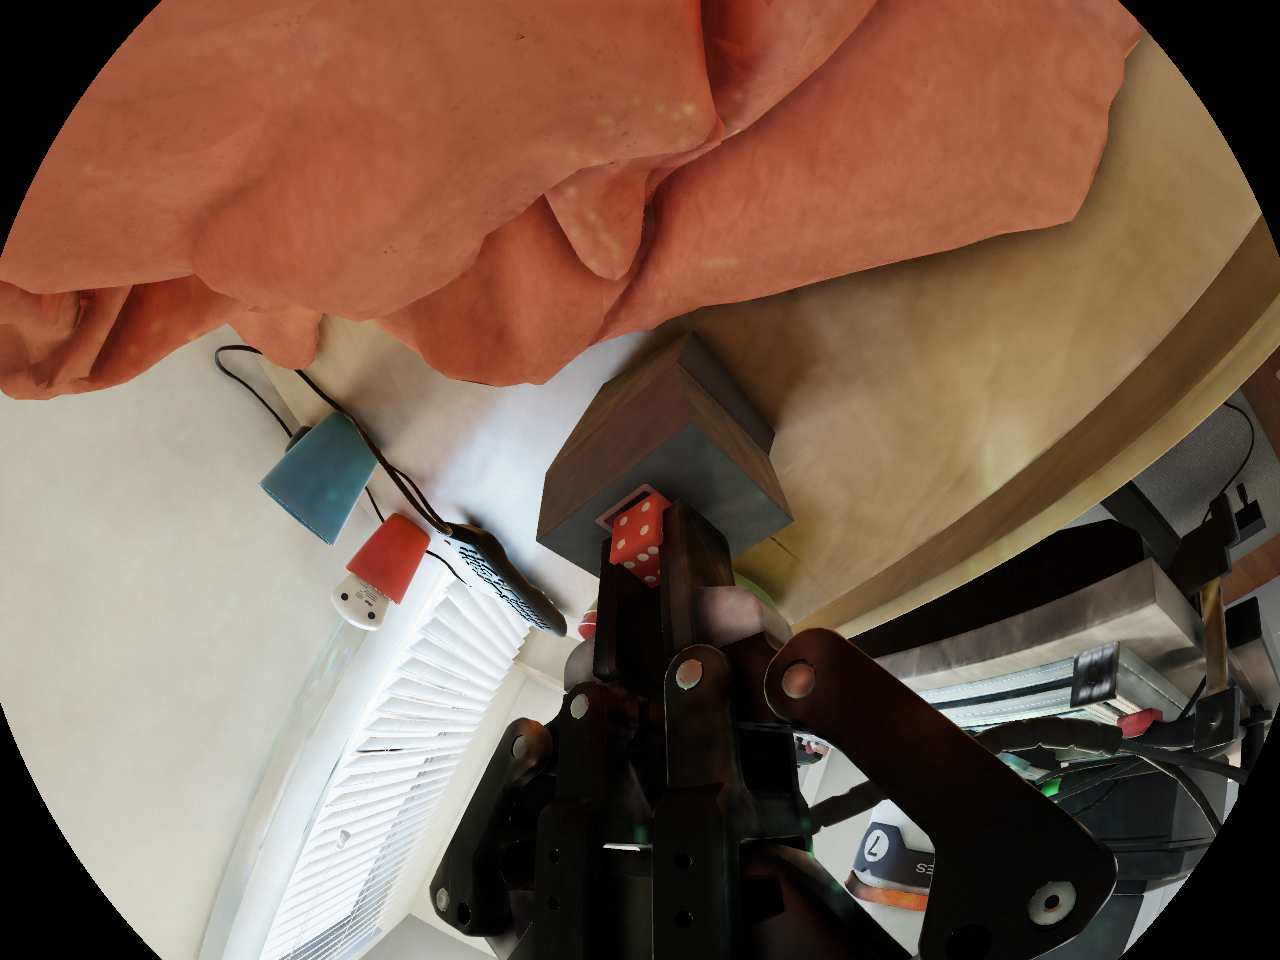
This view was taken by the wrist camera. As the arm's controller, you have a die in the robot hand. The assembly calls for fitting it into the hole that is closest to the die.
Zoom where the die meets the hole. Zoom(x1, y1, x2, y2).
zoom(560, 410, 760, 610)
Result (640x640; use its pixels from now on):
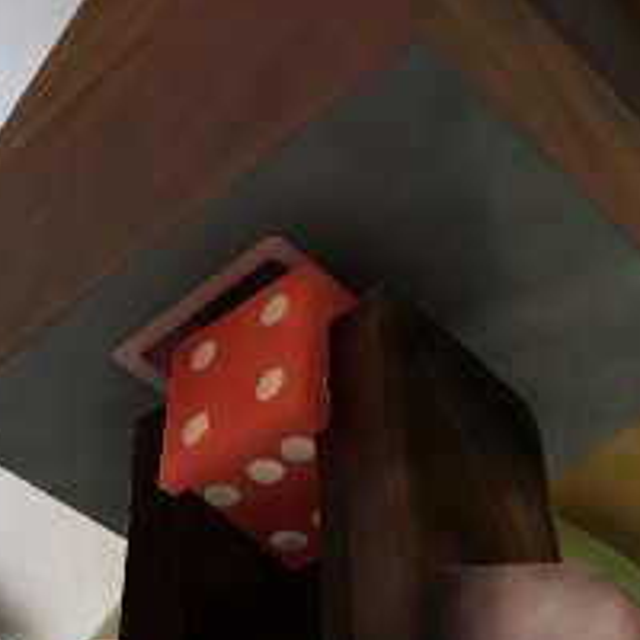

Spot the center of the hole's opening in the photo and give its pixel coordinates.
(268, 353)

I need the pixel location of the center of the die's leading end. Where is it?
(300, 351)

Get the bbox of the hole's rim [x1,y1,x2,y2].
[136, 255, 398, 440]

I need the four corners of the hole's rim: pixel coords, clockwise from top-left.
(136, 355), (273, 255), (398, 351), (263, 440)

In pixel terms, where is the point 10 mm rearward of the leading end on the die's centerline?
(296, 450)

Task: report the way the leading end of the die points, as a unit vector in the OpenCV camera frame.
[0.05, -0.66, 0.75]

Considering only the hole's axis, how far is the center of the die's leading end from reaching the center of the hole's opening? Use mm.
3 mm

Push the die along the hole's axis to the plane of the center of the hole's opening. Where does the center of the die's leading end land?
(298, 328)

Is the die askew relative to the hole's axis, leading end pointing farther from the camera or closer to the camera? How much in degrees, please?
0°

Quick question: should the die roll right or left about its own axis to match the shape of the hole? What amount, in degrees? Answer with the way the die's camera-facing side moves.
0°

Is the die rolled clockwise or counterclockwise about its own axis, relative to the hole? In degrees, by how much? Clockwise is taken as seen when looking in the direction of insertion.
0°

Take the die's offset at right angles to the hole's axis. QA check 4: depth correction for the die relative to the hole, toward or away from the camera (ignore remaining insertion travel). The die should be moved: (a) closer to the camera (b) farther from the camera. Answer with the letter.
b

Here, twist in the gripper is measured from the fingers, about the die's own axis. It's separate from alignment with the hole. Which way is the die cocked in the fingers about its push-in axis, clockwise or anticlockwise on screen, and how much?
anticlockwise, 4°

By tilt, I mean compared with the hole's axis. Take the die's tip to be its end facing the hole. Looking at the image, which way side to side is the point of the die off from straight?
Right

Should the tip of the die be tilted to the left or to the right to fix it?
The tip should be tilted to the left.

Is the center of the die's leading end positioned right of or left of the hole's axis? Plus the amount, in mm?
3 mm right
